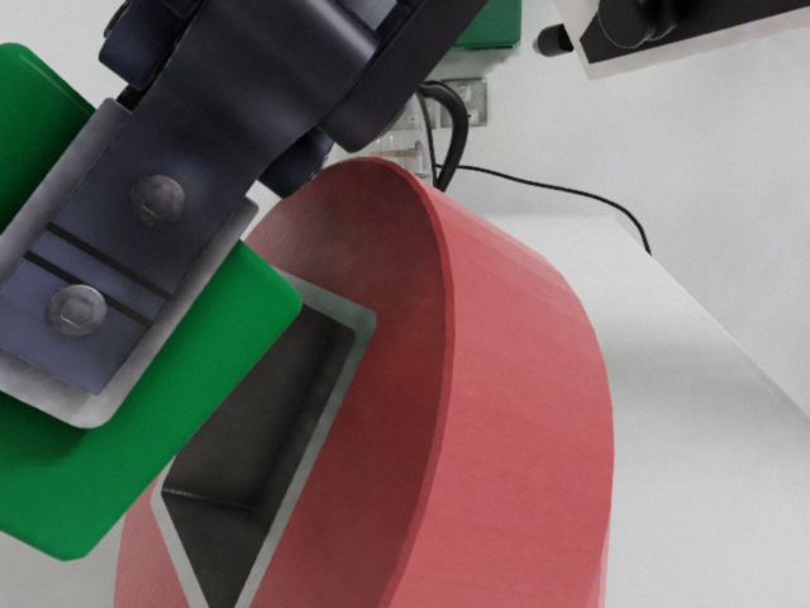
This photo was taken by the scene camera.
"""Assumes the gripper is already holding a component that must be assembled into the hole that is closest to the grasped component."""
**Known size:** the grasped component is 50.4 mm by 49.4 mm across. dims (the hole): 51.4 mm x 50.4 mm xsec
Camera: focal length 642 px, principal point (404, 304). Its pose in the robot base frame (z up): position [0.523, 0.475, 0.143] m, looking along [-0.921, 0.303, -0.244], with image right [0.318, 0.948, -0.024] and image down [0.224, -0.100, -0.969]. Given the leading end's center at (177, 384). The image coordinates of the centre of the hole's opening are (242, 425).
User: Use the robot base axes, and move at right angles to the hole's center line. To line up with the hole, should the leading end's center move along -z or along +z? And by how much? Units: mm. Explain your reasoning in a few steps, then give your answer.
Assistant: Move down in the image ≈ 3.7 mm, along [0.33, -0.42, -0.84]
Move farther from the camera ≈ -1.0 mm, along [-0.92, -0.32, -0.21]
z: 3.7 × -0.84 + -1.0 × -0.21 = -2.9 mm
Answer: -z, 2.9 mm
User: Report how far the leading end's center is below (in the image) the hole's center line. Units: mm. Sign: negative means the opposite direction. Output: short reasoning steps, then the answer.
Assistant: Leading end at (177, 384), hole at (242, 425)
Gap along the axis ≈ 13.8 mm
Pushed straight in, it lands at (246, 405)
Its miss has a component of 20.1 px up in the image
Scale that way ≈ 5.44 px/mm
Offset = 20.1 / 5.44 = 3.7 mm
Answer: -3.7
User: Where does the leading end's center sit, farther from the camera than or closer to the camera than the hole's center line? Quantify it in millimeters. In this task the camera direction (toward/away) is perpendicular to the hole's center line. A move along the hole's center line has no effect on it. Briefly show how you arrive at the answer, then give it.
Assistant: Leading end at (177, 384), hole at (242, 425)
Gap along the axis ≈ 13.8 mm
Pushed straight in, it lands at (246, 405)
Its miss has a component of 2.2 px farther from the camera
Scale that way ≈ 2.16 px/mm
Offset = 2.2 / 2.16 = 1.0 mm
Answer: Farther, 1.0 mm
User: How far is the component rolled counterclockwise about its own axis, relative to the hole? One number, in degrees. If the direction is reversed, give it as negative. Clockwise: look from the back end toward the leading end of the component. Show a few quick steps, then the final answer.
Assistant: Across its leading end, its midline runs from (77, 497) to (271, 279)
Matched to the hole, that would run from (77, 499) to (270, 279)
So it's rolled about 2° clockwise
Answer: -2
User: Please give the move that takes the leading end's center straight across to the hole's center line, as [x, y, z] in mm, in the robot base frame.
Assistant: [2.2, -1.2, -2.9]
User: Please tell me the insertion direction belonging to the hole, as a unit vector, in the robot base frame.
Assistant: [-0.18, 0.85, -0.50]
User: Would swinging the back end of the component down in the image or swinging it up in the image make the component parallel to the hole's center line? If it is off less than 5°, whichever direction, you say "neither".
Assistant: Down
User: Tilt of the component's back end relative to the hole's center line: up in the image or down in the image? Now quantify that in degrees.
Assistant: Up, 18°
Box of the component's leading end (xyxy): [75, 262, 312, 576]
